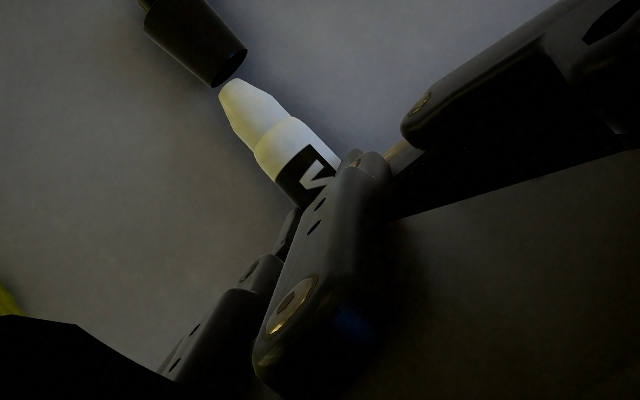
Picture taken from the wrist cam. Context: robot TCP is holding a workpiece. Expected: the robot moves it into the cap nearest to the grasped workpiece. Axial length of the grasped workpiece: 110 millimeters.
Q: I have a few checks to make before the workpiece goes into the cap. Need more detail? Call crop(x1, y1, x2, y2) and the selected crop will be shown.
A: crop(150, 20, 350, 220)
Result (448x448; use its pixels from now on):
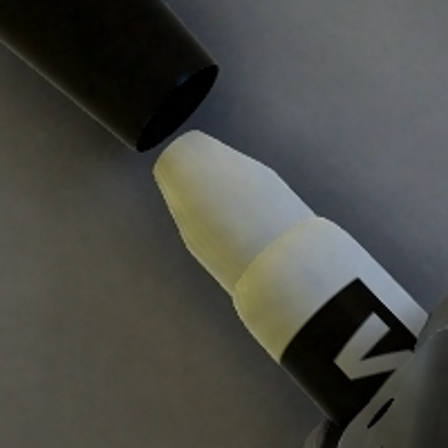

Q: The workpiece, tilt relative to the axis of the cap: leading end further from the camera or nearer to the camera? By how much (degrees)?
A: further, 10°

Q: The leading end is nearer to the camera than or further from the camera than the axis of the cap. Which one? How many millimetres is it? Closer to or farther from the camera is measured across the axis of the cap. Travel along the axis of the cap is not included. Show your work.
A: Leading end at (178, 154), cap at (175, 107)
Gap along the axis ≈ 4.7 mm
Pushed straight in, it lands at (150, 127)
Its miss has a component of 4.1 px nearer to the camera
Scale that way ≈ 2.05 px/mm
Offset = 4.1 / 2.05 = 2.0 mm
Answer: nearer, 2.0 mm

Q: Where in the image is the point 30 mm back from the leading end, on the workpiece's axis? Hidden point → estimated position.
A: (339, 326)

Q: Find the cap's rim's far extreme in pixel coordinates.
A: (185, 117)

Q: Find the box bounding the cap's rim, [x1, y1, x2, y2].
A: [134, 63, 216, 150]

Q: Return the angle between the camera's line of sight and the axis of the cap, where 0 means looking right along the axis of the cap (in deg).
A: 76°

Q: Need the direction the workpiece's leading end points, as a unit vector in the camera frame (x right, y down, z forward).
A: [-0.68, -0.73, 0.12]

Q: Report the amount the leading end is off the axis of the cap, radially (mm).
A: 4.5 mm
